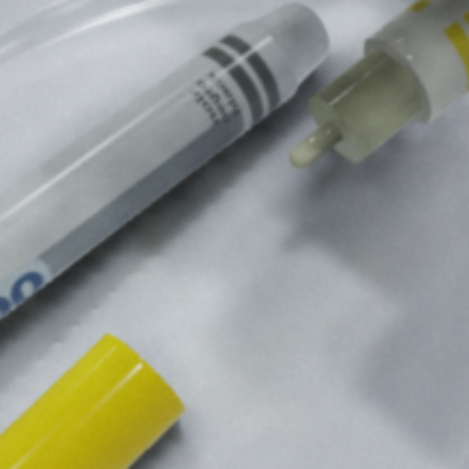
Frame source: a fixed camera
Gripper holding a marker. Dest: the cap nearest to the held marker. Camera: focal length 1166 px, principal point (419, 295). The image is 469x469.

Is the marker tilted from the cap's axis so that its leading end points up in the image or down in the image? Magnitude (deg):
Up, 5.3°
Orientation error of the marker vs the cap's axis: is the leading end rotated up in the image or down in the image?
Up
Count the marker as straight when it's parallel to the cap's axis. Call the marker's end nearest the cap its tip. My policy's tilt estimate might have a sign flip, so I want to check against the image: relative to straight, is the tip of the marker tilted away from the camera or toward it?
The tip is tilted away from the camera.
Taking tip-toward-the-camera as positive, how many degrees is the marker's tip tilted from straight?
-3.1 degrees
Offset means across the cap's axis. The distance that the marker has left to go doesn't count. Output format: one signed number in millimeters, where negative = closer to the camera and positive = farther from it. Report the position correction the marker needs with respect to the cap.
6.9
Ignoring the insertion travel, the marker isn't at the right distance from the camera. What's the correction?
Move it farther from the camera.
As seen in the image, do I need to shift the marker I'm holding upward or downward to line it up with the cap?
downward
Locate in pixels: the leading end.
(291, 164)
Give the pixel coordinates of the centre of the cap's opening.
(146, 372)
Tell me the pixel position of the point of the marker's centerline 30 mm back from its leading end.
(453, 38)
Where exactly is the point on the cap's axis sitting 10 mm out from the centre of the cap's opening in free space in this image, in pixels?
(200, 319)
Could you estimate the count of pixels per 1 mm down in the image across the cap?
7.7
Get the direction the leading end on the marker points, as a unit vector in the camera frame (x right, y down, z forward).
[-0.73, 0.62, -0.29]
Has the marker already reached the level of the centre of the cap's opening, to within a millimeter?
No
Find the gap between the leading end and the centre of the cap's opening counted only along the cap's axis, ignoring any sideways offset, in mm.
32.0 mm
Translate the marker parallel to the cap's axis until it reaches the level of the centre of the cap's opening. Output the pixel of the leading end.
(114, 331)
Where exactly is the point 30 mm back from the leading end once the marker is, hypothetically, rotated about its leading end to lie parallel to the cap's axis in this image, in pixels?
(436, 27)
